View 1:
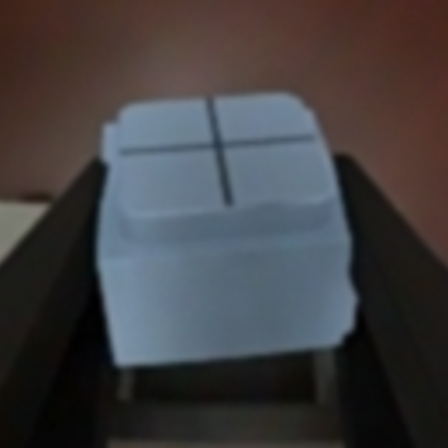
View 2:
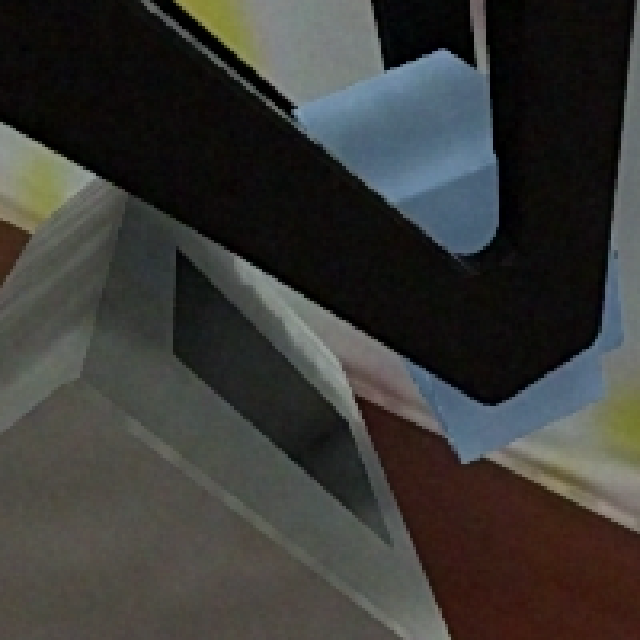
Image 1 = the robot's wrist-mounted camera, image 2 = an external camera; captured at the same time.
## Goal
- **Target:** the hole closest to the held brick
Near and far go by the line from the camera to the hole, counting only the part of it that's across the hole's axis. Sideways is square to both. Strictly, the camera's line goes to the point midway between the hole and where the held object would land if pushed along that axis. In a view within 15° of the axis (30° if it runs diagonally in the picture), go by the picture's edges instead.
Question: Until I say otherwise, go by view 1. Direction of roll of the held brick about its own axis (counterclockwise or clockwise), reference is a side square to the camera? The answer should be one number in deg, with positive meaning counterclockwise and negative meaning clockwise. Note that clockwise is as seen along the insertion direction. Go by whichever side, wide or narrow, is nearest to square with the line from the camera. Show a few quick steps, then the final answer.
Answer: Across its leading end, its midline runs from (114, 286) to (327, 268)
Square to the camera, that would run from (115, 280) to (328, 274)
So it's rolled about 5° counterclockwise
Answer: +5

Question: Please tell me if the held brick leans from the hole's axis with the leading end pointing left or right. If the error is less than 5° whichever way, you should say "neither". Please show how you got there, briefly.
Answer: Leading end at (222, 279)
20 mm back along its center line: (218, 170)
If it were straight, that would be at (220, 197)
The difference has a component of 1.1 px left
At about 7.67 px/mm, that's 1.1 / 7.67 = 0.1 mm
Its rear end leans asin(0.1 / 20) = 0° that way
Answer: neither

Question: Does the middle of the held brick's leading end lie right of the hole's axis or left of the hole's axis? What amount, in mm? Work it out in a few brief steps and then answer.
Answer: Leading end at (222, 279), hole at (224, 315)
Gap along the axis ≈ 16.7 mm
Pushed straight in, it lands at (223, 330)
Its miss has a component of 1.0 px left
Scale that way ≈ 6.01 px/mm
Offset = 1.0 / 6.01 = 0.2 mm
Answer: Left, 0.2 mm

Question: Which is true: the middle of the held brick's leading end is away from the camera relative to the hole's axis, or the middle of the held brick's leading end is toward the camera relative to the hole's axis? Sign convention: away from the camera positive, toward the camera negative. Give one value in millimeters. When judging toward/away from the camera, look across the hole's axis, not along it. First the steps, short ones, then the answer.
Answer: View 1: leading end at (222, 279), hole at (224, 315)
View 2: leading end at (379, 291), hole at (284, 396)
Let g be the gap along the axis, d the offset away from view 1's camera, and s the offset to the right in view 1
s ≈ -0.2 mm
In view 1 it looks 5.5 mm out along the axis: 0.48 g + 0.88 d = 5.5
In view 2 it looks 16.0 mm out along the axis: 0.97 g + 0.1 d - 0.21 s = 16.0
Solving: g = 16.7 mm, d = -2.9 mm
Answer: -2.9

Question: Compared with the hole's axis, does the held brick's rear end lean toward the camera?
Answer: No

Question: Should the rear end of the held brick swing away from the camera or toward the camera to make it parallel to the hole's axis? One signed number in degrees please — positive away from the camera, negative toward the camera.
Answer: -15

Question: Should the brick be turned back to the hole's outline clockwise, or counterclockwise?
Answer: clockwise

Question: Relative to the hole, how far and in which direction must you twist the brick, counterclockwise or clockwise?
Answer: Twist it 8° clockwise.

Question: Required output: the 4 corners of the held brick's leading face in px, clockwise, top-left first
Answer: (115, 221), (306, 205), (352, 344), (114, 367)

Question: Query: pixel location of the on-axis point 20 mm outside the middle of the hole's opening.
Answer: (222, 251)

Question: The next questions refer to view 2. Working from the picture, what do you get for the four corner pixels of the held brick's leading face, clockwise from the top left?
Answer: (290, 109), (362, 213), (464, 467), (388, 336)

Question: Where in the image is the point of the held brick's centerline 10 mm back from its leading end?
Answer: (457, 257)

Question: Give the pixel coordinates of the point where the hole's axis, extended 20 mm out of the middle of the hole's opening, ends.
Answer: (416, 293)

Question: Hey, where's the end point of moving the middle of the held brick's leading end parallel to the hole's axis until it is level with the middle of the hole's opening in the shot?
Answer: (267, 379)

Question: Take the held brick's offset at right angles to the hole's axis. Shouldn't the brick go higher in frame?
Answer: No

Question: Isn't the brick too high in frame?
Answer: Yes
